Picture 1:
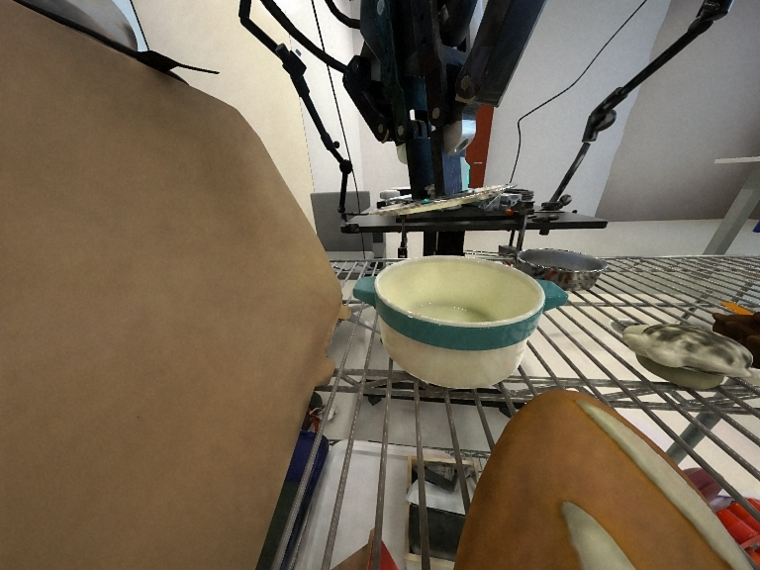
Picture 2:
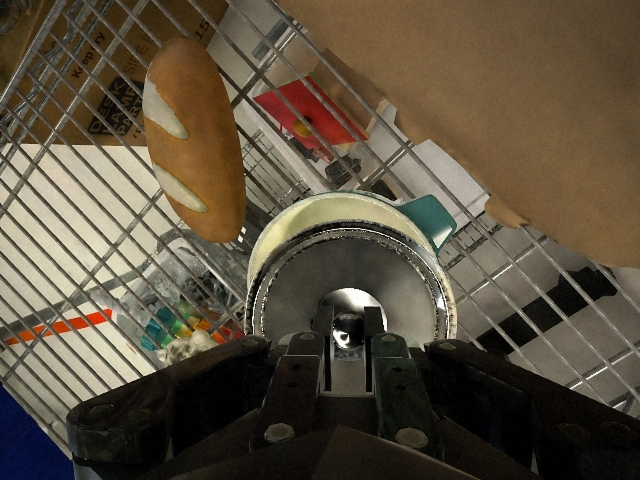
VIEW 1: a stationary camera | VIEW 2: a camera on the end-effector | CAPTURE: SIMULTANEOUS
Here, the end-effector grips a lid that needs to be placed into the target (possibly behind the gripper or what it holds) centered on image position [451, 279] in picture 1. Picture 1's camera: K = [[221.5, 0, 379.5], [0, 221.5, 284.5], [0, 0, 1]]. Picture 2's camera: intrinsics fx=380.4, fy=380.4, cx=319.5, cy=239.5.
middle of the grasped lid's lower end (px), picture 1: [437, 204]
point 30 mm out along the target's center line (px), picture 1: [455, 242]
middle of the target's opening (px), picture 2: [340, 292]
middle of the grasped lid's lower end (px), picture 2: [348, 321]
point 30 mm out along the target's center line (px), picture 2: [331, 311]
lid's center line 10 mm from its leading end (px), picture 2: [348, 330]
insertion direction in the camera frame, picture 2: [0.21, -0.22, 0.95]
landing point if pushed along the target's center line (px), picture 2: [361, 282]
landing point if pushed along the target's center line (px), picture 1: [432, 277]

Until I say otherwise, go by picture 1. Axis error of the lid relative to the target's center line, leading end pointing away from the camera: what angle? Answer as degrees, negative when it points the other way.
-2

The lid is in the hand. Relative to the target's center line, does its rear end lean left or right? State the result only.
left

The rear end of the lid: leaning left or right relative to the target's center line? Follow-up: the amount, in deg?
left, 9 deg

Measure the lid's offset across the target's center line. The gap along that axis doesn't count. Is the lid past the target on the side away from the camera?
Yes

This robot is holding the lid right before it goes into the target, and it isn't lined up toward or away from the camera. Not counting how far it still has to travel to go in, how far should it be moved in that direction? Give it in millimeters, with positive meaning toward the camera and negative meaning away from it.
+1.3 mm
